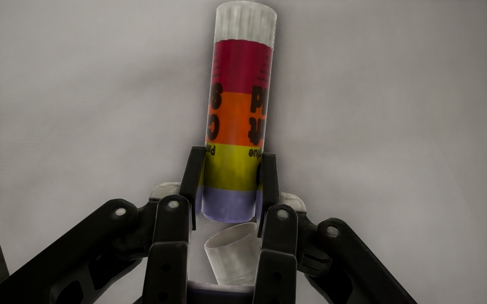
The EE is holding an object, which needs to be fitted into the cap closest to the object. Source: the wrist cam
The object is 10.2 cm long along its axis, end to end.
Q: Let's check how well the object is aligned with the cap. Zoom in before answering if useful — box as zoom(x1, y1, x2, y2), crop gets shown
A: zoom(60, 0, 320, 260)
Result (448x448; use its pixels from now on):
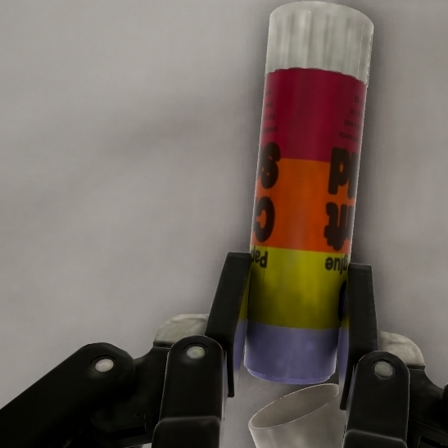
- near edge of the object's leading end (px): (292, 385)
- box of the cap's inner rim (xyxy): [250, 384, 338, 427]
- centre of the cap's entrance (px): (294, 405)
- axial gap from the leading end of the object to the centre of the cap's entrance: 9 mm
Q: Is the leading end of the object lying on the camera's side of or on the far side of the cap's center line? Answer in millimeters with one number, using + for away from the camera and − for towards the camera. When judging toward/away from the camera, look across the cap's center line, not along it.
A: 1
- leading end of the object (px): (288, 373)
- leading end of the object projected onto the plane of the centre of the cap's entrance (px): (299, 401)
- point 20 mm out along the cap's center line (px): (269, 341)
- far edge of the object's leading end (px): (285, 364)
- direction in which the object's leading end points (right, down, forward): [-0.09, 0.99, 0.04]
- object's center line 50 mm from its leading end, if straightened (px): (227, 214)
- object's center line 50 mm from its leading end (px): (304, 203)
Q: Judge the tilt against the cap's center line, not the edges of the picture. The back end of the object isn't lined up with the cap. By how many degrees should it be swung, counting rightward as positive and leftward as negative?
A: -26°
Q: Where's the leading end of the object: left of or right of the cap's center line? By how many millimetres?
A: right, 2 mm
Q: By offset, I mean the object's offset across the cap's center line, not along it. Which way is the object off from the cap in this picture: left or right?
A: right
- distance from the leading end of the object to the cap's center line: 2 mm
